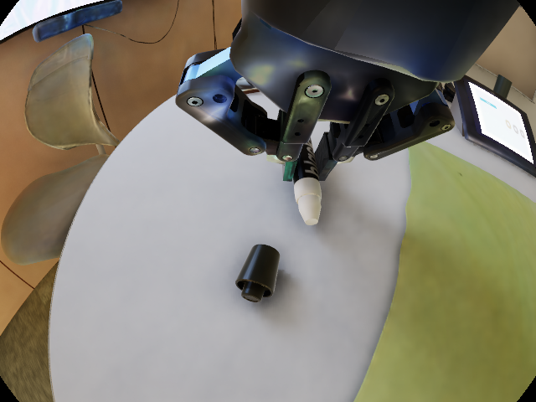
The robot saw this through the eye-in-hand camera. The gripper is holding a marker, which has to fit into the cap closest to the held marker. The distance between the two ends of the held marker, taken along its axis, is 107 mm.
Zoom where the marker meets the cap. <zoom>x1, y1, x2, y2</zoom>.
<zoom>230, 150, 380, 300</zoom>
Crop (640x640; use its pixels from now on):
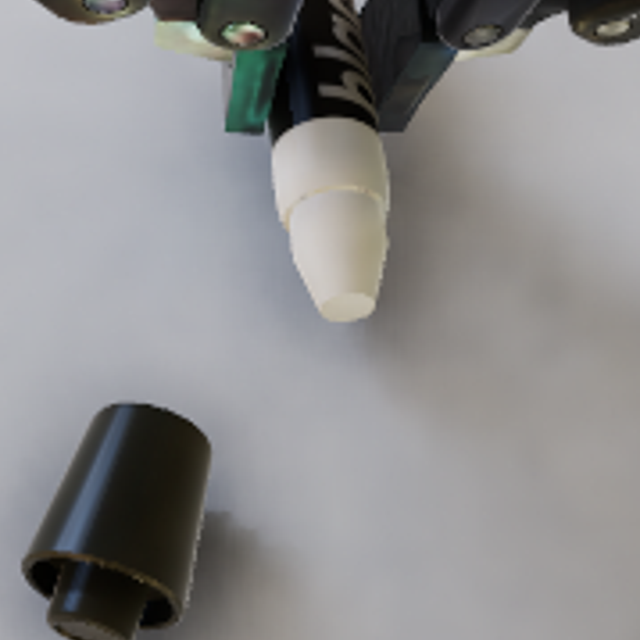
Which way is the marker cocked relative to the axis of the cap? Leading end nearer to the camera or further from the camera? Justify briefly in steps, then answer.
Leading end at [347, 307]
50 mm back along its center line: [313, 60]
If it were straight, that would be at [378, 101]
The difference has a component of 33.3 px nearer to the camera
At about 4.52 px/mm, that's 33.3 / 4.52 = 7.4 mm
Its rear end leans asin(7.4 / 50) = 9° that way, so its leading end points further from the camera
=> further
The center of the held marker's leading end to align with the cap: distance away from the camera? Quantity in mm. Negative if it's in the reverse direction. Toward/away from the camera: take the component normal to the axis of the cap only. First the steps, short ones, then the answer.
Leading end at [347, 307], cap at [151, 438]
Gap along the axis ≈ 28.0 mm
Pushed straight in, it lands at [317, 473]
Its miss has a component of 5.7 px nearer to the camera
Scale that way ≈ 4.0 px/mm
Offset = 5.7 / 4.0 = 1.4 mm
=> 1.4
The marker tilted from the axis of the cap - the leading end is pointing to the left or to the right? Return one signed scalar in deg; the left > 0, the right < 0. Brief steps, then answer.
Leading end at [347, 307]
50 mm back along its center line: [313, 60]
If it were straight, that would be at [378, 101]
The difference has a component of 73.4 px to the left
At about 5.57 px/mm, that's 73.4 / 5.57 = 13.2 mm
Its rear end leans asin(13.2 / 50) = 15° that way, so its leading end points to the right
=> -15
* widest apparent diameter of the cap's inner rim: 115 px
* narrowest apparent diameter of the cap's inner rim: 58 px
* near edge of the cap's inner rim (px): [155, 408]
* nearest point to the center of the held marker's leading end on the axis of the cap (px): [201, 280]
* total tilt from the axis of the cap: 18°
